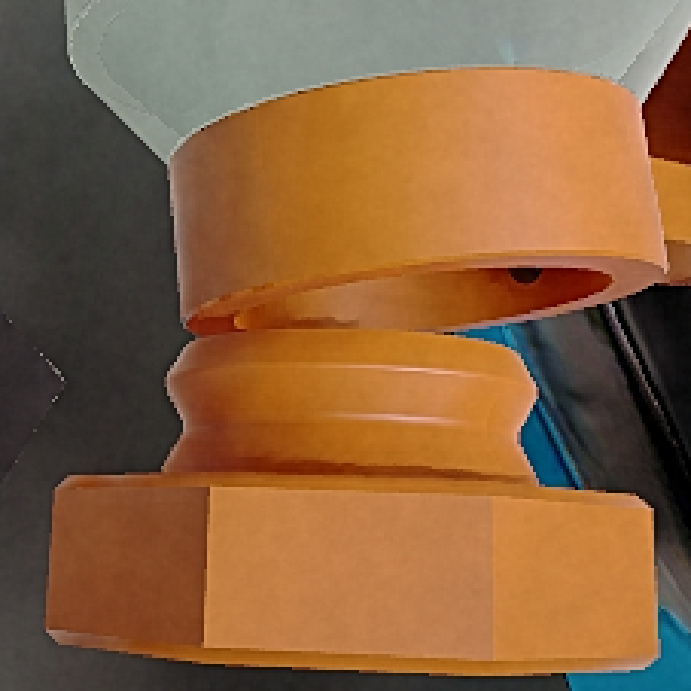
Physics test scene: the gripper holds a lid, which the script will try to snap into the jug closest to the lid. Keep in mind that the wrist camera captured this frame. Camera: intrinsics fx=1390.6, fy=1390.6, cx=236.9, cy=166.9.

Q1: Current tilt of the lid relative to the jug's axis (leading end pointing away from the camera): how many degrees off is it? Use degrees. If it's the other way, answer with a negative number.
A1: 2
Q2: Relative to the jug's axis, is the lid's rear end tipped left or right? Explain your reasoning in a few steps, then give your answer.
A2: Leading end at x=350, y=354
20 mm back along its center line: x=346, y=608
If it were straight, that would be at x=378, y=607
The difference has a component of 31.7 px left
At about 12.73 px/mm, that's 31.7 / 12.73 = 2.5 mm
Its rear end leans asin(2.5 / 20) = 7° that way, so its leading end points right
Answer: Left
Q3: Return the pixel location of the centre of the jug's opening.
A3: x=421, y=305
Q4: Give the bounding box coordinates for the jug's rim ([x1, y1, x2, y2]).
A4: [232, 266, 614, 336]
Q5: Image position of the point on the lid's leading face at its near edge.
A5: x=342, y=326
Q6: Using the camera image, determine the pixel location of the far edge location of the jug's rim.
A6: x=419, y=329
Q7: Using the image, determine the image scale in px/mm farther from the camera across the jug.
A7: 1.8
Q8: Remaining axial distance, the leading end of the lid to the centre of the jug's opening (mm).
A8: 3.6 mm
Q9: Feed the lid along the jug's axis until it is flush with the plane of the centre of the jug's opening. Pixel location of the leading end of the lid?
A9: x=345, y=311
